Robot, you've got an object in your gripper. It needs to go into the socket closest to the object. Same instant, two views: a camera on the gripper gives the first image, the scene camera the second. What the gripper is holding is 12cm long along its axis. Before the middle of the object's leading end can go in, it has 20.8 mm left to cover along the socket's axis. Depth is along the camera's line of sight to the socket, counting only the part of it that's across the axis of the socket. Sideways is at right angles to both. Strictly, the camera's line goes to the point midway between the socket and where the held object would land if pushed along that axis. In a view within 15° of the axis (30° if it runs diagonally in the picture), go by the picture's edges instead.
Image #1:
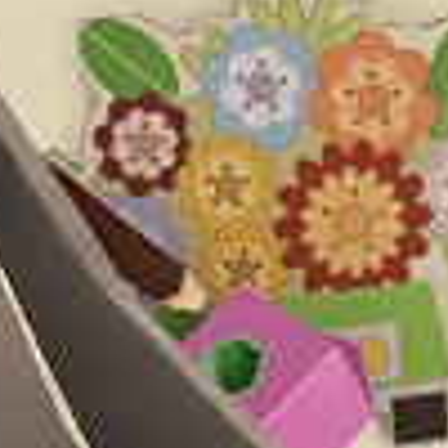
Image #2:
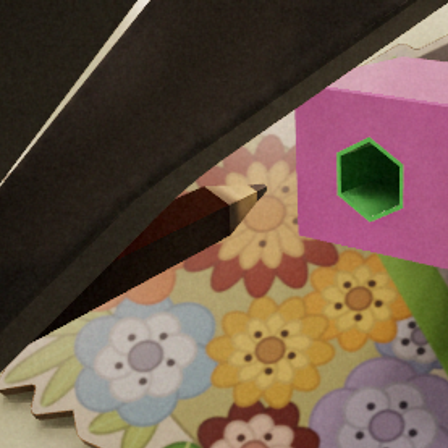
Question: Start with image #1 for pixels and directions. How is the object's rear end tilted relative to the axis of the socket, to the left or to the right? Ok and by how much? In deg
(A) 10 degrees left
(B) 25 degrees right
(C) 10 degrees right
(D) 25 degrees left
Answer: A
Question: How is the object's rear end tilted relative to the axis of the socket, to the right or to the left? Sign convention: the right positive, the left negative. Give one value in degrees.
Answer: -10
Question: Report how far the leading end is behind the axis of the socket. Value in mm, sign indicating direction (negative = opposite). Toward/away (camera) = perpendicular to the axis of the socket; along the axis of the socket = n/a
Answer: -3.0
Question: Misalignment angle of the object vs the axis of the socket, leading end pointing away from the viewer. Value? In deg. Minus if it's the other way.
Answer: 3
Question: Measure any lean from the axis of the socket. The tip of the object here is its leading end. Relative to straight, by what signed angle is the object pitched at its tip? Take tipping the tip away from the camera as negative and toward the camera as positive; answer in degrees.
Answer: -3°
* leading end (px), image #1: x=210, y=312
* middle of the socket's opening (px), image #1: x=230, y=368
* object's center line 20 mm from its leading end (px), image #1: x=144, y=264
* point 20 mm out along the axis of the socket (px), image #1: x=188, y=313
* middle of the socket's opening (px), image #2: x=369, y=180
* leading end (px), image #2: x=265, y=187
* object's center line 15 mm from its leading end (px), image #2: x=203, y=217
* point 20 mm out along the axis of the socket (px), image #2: x=283, y=213
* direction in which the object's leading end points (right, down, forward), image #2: [0.34, -0.33, 0.88]
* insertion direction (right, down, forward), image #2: [0.51, -0.30, 0.81]
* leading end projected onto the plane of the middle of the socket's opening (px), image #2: x=357, y=155
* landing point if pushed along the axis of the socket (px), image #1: x=252, y=369
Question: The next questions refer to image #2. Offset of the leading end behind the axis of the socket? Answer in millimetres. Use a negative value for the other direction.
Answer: 0.5
